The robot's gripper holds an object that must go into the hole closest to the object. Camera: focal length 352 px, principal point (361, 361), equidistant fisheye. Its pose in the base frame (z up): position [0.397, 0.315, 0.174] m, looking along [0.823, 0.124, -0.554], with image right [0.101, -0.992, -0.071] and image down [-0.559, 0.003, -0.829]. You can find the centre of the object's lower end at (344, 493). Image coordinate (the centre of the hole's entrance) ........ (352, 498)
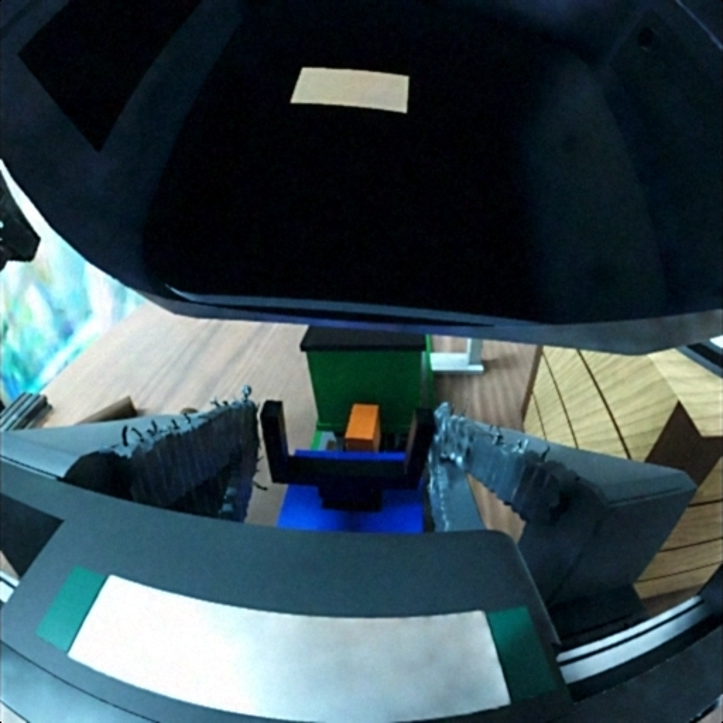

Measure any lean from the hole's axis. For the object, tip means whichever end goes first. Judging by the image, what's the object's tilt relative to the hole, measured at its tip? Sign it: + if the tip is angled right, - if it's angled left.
-7°
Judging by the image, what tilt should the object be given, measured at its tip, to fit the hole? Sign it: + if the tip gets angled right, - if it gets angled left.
7°
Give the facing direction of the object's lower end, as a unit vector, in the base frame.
[-0.02, 0.13, -0.99]
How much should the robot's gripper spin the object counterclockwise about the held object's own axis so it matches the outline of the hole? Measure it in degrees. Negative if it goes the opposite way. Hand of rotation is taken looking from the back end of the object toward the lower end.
-5
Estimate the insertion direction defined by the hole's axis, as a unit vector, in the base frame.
[0.00, 0.00, -1.00]
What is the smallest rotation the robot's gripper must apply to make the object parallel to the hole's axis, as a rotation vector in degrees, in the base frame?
[-7, -1, 0]
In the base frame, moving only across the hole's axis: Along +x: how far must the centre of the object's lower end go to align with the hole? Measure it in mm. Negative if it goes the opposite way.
0
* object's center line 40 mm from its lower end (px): (347, 419)
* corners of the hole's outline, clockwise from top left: (327, 487), (380, 490), (378, 510), (323, 507)
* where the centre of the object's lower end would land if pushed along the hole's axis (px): (345, 499)
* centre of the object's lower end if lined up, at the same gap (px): (351, 493)
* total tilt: 7°
